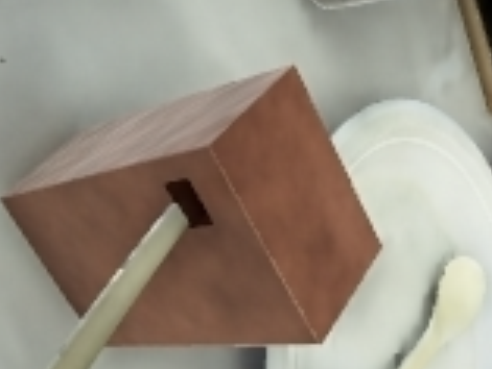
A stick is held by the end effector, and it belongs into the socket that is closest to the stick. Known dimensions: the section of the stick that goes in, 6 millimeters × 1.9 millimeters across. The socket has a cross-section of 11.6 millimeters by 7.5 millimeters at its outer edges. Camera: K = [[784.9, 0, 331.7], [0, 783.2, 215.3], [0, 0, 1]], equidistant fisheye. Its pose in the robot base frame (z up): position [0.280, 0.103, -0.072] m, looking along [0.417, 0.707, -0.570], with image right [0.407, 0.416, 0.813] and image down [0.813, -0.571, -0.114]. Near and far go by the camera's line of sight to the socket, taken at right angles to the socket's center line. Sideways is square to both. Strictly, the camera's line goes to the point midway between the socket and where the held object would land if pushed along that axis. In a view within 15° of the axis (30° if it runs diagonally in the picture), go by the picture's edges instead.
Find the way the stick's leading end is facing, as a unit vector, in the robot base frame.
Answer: [0.04, 0.94, -0.35]
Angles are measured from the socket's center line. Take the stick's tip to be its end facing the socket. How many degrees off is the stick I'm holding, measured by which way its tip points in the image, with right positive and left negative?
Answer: -6°
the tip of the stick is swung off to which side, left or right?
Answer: left
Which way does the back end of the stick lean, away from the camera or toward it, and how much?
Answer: Toward the camera, 19 degrees.
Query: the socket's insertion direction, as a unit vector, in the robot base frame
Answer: [0.00, 1.00, 0.00]
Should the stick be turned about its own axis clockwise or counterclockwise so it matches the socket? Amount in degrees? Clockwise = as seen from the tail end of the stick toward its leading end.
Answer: Unclear from this view: somewhere between 41° clockwise and 1° clockwise. A closer look or another angle would help.
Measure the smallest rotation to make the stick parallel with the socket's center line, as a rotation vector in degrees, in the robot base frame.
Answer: [20, 0, 2]
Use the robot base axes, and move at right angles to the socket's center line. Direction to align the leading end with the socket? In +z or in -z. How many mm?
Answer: 0.5 mm +z
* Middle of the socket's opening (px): [188, 204]
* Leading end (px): [179, 214]
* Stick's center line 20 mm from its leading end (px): [148, 264]
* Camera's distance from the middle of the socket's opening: 16.3 cm
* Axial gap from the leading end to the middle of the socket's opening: 3.2 mm
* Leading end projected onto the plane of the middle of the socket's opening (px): [187, 205]
